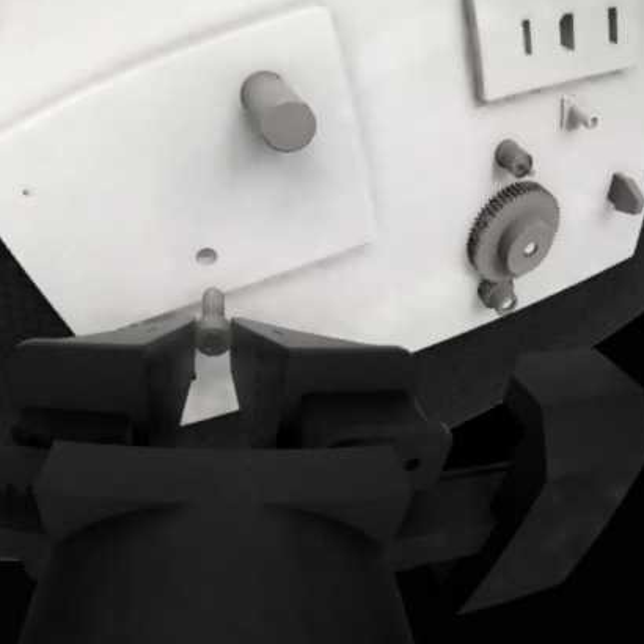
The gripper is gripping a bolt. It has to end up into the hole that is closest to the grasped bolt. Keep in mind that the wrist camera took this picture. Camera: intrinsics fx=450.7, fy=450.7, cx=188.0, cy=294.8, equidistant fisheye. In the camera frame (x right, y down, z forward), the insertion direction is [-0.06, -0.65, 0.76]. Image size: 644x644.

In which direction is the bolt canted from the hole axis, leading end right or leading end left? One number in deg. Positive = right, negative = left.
5.2
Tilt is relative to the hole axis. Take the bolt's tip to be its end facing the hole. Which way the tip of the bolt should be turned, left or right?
It should be turned to the left.
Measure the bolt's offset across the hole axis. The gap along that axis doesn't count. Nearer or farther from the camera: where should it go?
nearer
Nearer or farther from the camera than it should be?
farther
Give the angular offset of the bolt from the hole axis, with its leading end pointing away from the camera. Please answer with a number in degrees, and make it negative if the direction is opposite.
8.5
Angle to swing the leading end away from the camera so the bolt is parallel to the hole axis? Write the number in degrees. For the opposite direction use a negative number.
-8.5
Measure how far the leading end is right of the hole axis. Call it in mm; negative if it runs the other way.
0.2
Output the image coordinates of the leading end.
(213, 296)
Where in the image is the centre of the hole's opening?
(206, 257)
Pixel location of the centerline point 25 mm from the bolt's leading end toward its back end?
(213, 336)
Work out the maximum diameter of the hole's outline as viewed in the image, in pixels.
21 px
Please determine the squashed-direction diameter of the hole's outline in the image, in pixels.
17 px
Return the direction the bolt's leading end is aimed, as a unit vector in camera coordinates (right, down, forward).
[0.05, -0.55, 0.84]
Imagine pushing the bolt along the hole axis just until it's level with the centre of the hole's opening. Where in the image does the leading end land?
(207, 260)
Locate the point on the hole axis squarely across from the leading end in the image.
(212, 292)
